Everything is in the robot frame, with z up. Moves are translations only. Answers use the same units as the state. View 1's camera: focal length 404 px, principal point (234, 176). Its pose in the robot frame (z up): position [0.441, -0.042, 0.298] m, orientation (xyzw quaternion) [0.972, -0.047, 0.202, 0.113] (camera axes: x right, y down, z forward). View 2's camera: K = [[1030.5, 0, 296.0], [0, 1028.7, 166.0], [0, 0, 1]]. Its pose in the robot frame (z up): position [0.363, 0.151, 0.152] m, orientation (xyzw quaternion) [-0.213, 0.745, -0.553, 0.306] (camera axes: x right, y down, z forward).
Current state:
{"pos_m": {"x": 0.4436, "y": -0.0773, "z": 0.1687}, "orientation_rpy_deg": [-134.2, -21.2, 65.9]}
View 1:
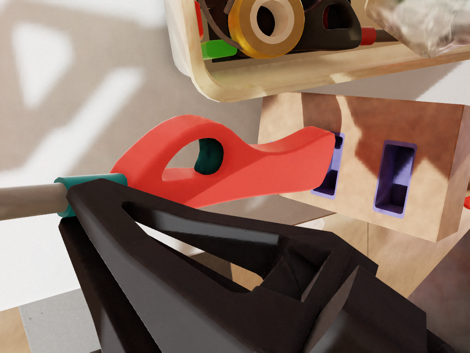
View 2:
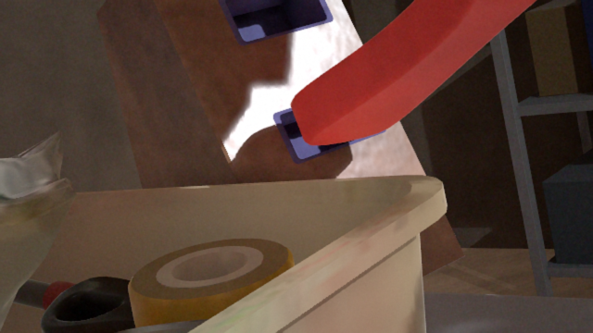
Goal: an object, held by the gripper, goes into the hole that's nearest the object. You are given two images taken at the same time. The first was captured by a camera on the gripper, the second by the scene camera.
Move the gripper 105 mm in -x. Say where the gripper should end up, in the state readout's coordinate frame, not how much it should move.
{"x": 0.3386, "y": -0.0773, "z": 0.1687}
